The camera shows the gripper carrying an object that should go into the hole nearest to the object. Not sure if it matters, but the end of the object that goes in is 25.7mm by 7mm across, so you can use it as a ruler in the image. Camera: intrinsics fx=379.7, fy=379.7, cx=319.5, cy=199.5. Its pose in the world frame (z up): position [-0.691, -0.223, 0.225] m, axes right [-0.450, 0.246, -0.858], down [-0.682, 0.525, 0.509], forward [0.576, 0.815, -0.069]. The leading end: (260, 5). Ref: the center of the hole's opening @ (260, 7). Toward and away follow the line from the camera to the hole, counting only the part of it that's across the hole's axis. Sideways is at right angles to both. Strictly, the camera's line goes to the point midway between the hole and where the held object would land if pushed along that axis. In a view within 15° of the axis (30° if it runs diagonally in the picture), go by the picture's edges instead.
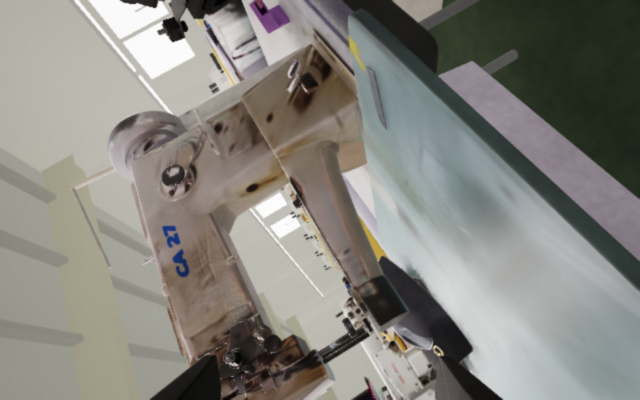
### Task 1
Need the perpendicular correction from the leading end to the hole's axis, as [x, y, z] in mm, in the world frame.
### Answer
[-0.5, 0.5, 1.6]
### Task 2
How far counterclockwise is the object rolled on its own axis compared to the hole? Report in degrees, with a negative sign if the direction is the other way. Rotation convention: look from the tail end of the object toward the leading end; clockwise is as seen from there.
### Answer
-2
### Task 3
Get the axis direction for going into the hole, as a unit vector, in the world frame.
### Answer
[0.28, 0.94, -0.21]
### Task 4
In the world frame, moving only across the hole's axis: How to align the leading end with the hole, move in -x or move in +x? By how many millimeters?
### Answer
Can't tell exactly from this view: probably between 4.0 mm -x and 6.0 mm +x. A closer look or another angle would help.
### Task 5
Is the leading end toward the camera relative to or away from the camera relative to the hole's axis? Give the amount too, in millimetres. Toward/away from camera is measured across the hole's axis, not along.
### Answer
away, 0.7 mm
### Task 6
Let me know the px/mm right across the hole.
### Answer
0.6
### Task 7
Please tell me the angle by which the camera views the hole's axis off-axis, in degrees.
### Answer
45 degrees
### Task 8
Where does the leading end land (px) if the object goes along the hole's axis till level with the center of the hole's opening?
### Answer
(261, 6)
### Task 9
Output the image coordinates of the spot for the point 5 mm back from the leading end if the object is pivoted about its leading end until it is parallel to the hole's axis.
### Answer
(259, 3)
